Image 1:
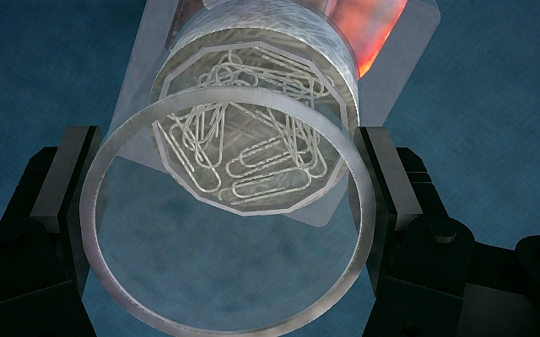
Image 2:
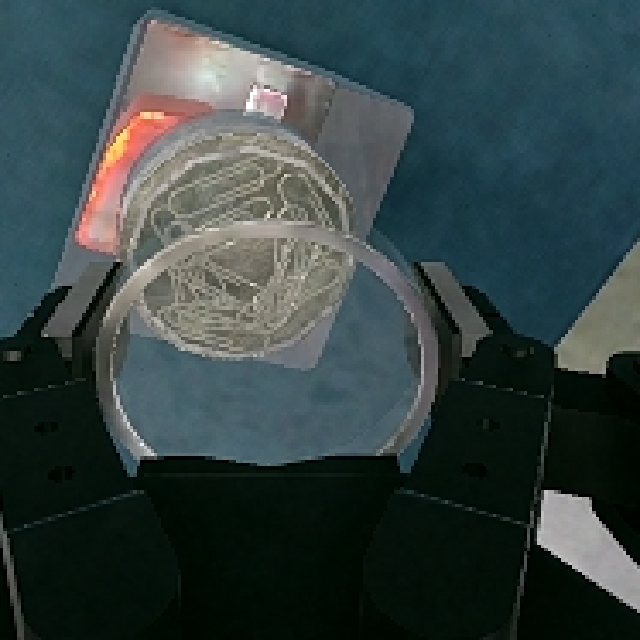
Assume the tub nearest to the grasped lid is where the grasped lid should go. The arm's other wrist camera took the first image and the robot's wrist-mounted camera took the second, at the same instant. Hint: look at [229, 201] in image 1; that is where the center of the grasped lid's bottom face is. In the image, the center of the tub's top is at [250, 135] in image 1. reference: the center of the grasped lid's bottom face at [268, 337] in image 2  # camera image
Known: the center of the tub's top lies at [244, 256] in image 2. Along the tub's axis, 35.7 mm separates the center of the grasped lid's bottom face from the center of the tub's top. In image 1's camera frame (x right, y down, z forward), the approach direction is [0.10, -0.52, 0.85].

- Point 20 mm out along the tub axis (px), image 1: [240, 174]
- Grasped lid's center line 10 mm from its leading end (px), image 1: [229, 224]
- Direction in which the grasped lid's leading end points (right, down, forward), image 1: [-0.06, -0.43, 0.90]
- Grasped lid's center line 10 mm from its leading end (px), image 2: [268, 370]
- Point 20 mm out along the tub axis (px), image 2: [255, 291]
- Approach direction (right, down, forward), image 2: [-0.19, -0.23, 0.95]
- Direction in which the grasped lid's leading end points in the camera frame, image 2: [-0.03, -0.35, 0.94]
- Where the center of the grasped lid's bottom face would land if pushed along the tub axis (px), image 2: [245, 267]
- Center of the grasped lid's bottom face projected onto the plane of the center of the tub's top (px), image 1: [249, 126]

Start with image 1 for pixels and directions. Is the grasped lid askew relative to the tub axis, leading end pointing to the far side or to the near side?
Far side

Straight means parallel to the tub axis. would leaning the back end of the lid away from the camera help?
yes

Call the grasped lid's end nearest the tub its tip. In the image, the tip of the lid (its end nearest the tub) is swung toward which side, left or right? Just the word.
left

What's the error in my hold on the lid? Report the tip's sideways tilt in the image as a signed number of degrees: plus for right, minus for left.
-7.3°

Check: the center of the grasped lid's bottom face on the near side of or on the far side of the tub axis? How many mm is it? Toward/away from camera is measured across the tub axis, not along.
2.7 mm to the near side

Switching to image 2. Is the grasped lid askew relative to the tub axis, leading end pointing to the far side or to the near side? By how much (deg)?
3.9 deg to the near side

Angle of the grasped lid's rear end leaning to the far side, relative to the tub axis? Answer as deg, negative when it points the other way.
+3.9
